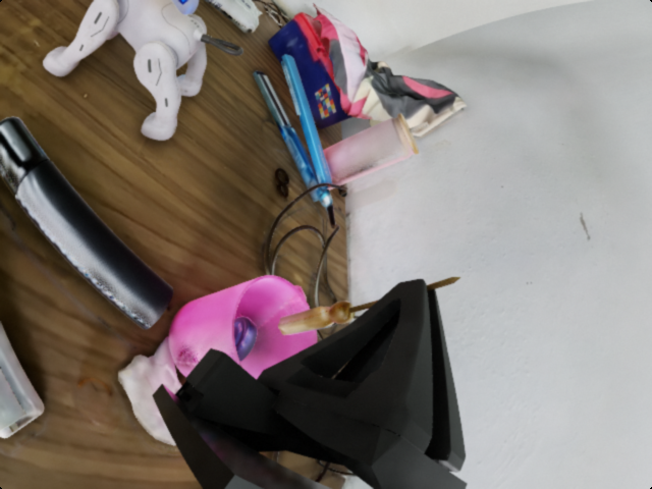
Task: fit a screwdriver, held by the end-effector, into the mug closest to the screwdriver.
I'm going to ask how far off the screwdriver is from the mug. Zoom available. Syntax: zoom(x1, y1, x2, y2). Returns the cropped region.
zoom(110, 160, 360, 410)
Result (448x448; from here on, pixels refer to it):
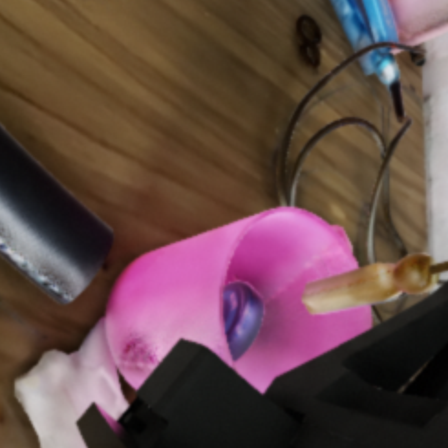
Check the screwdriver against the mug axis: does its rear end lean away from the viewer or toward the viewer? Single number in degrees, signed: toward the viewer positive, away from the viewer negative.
9
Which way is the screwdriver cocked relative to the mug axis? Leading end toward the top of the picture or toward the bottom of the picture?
down
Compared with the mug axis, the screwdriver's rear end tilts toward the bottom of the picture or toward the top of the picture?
up
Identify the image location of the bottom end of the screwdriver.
[311, 299]
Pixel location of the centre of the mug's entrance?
[307, 315]
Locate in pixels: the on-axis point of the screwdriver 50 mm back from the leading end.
[415, 274]
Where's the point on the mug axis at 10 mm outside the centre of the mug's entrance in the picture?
[327, 312]
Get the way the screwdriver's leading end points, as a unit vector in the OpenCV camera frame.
[-0.73, 0.34, 0.59]
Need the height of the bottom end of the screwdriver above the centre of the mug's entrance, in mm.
3.1 mm
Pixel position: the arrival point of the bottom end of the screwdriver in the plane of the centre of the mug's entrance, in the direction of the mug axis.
[305, 299]
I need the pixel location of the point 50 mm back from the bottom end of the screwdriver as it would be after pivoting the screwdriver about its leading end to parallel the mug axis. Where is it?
[430, 280]
